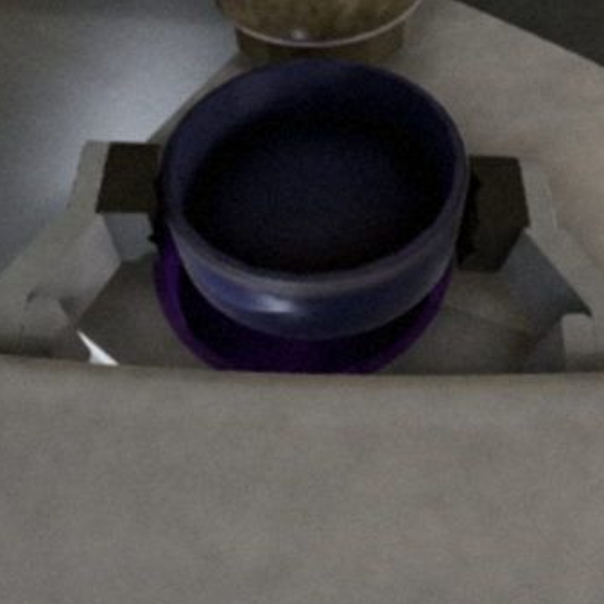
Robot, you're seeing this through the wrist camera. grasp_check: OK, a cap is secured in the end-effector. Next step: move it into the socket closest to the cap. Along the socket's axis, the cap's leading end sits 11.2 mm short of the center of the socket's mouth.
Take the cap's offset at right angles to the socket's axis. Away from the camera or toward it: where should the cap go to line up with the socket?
Away from it
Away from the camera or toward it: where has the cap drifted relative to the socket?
Toward it
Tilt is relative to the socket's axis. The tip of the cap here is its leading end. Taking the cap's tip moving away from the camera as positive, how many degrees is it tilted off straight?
-6°
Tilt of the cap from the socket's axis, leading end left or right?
left
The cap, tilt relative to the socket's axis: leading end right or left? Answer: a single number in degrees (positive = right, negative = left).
-2
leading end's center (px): x=316, y=220
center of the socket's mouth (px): x=300, y=245
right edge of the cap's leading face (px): x=449, y=202
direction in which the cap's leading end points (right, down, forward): [0.02, 0.63, 0.77]
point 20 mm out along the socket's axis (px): x=290, y=194
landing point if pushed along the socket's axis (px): x=320, y=247
